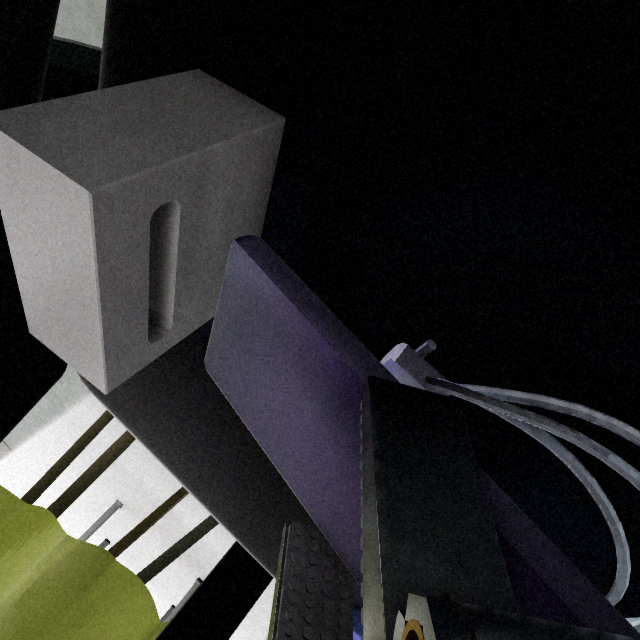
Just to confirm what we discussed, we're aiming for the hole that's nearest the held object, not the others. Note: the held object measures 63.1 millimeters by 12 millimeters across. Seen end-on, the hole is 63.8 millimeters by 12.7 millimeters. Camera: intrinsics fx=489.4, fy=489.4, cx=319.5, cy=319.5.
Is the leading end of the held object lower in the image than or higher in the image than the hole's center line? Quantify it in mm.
6.1 mm higher
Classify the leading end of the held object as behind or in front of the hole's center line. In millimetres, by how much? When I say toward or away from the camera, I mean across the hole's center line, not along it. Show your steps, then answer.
Leading end at (226, 303), hole at (162, 279)
Gap along the axis ≈ 20.2 mm
Pushed straight in, it lands at (184, 274)
Its miss has a component of 14.0 px away from the viewer
Scale that way ≈ 1.44 px/mm
Offset = 14.0 / 1.44 = 9.7 mm
Answer: 9.7 mm behind
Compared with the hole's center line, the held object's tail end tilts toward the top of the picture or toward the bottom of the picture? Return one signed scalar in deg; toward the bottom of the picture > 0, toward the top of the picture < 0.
13
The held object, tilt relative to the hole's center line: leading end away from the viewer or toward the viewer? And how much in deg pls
13° away
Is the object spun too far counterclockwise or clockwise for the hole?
Clockwise
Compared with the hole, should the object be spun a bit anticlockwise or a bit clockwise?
anticlockwise
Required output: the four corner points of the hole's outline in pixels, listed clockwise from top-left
(150, 210), (181, 196), (172, 330), (147, 347)
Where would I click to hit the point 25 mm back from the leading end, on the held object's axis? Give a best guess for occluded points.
(264, 350)
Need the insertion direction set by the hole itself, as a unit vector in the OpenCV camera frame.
[-0.81, -0.54, 0.23]
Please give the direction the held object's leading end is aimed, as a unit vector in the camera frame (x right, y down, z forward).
[-0.60, -0.65, 0.46]
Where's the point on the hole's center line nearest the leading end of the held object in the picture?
(206, 310)
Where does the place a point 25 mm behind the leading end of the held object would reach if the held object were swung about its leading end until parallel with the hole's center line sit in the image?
(280, 341)
